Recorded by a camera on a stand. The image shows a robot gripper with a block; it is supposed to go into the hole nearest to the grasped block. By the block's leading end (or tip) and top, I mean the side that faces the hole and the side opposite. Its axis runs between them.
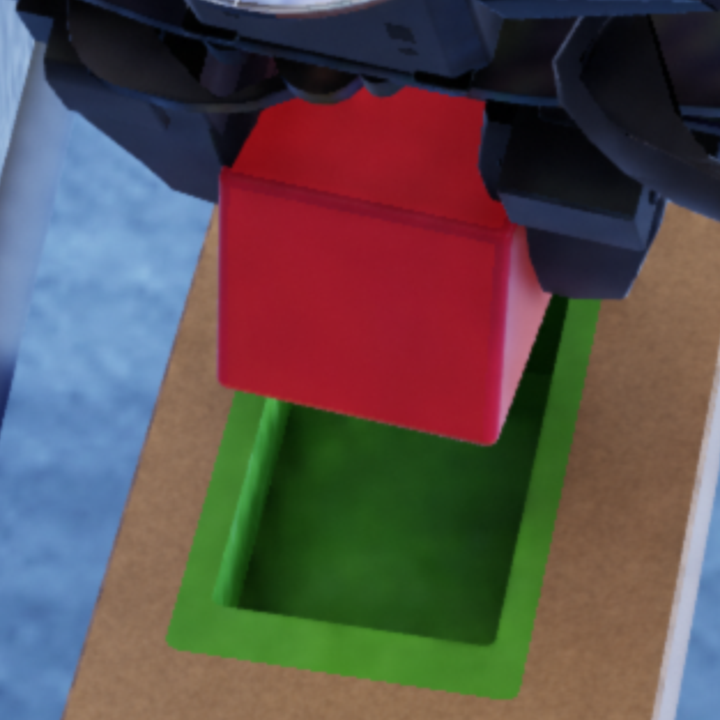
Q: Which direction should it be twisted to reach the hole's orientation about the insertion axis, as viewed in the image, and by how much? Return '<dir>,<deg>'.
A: counterclockwise,5.8
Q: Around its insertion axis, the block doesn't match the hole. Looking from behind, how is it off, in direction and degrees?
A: Clockwise by 5.8°
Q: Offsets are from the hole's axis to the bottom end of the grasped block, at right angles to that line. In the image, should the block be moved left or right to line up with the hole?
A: Left
